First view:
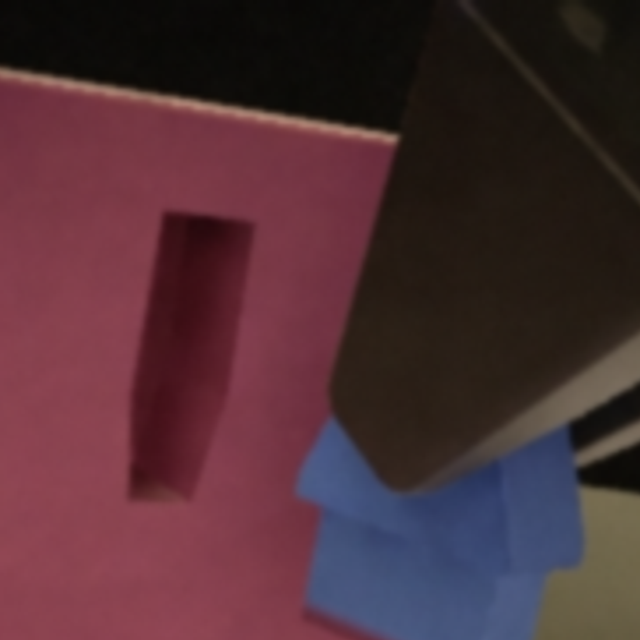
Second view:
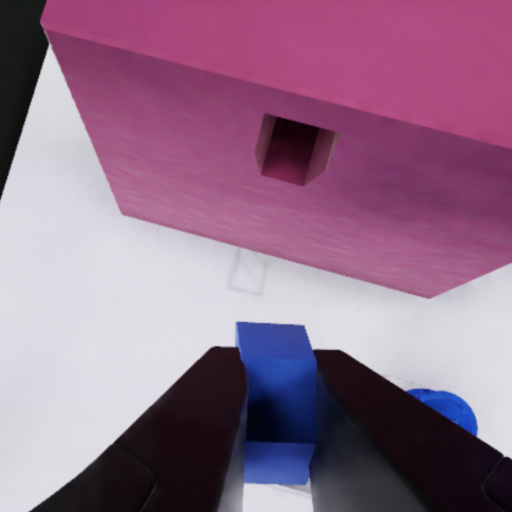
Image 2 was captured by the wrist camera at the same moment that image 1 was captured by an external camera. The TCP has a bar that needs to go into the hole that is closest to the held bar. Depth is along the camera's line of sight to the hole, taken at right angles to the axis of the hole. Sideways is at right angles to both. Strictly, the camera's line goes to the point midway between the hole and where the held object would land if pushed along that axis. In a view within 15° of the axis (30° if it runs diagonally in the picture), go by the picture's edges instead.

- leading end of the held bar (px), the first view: [338, 460]
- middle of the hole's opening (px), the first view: [185, 362]
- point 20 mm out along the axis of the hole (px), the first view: [297, 420]
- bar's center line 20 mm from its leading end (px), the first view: [536, 530]
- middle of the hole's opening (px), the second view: [291, 155]
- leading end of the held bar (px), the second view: [270, 321]
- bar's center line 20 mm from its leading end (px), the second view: [270, 473]
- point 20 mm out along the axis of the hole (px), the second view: [253, 295]
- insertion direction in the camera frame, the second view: [0.28, -0.95, 0.14]
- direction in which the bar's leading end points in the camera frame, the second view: [0.02, -0.98, 0.19]
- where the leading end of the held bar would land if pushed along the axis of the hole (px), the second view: [312, 166]
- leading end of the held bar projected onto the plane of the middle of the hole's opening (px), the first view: [210, 391]
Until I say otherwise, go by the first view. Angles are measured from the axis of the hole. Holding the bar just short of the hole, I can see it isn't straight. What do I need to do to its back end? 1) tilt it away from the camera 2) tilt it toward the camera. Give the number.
2
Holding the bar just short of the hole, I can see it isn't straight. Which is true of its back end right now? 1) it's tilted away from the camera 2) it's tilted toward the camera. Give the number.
1
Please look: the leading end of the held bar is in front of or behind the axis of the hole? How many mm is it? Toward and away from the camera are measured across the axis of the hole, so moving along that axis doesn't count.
behind, 4 mm
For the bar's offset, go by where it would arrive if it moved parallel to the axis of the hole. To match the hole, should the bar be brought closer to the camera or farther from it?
Closer
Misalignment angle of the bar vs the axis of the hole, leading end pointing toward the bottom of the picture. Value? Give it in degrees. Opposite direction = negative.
6.6
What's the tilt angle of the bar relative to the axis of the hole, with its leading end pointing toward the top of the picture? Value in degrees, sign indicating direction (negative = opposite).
-6.6
